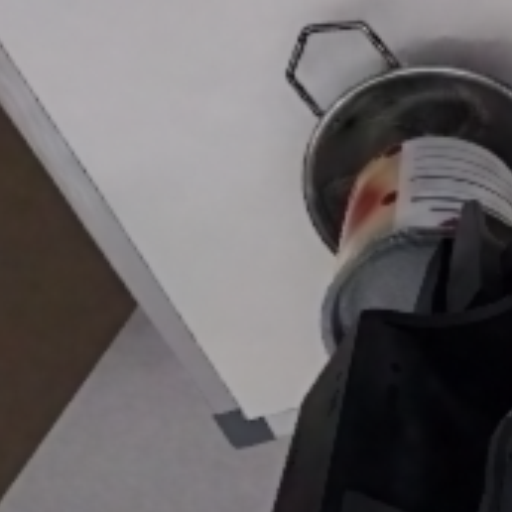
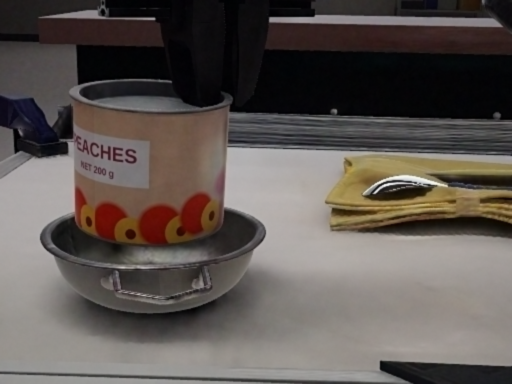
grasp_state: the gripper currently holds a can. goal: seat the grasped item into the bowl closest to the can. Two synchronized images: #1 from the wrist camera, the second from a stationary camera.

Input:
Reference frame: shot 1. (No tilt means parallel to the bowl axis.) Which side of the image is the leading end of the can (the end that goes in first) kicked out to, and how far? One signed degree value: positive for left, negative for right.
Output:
4°

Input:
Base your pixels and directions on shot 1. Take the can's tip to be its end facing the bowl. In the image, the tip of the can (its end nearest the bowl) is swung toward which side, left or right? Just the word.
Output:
left

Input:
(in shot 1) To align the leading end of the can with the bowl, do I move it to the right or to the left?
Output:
Left

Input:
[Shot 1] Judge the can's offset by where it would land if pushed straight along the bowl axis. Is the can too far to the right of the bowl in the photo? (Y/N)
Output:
Y

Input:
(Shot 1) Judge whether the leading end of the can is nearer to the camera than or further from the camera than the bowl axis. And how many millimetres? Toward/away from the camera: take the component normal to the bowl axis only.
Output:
5 mm further

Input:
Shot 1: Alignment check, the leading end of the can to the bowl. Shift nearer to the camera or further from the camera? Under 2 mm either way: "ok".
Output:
Nearer
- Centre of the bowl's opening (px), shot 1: [434, 191]
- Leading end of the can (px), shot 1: [436, 213]
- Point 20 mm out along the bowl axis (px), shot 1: [430, 222]
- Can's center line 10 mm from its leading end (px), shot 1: [436, 229]
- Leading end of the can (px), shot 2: [150, 218]
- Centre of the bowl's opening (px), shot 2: [154, 229]
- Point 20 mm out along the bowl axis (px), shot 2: [154, 185]
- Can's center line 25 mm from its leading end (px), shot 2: [151, 163]
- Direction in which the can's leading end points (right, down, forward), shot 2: [-0.06, 0.95, 0.32]
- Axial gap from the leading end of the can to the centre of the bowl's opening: 6 mm
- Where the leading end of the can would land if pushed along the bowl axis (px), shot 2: [150, 232]
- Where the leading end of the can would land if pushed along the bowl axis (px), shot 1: [437, 203]
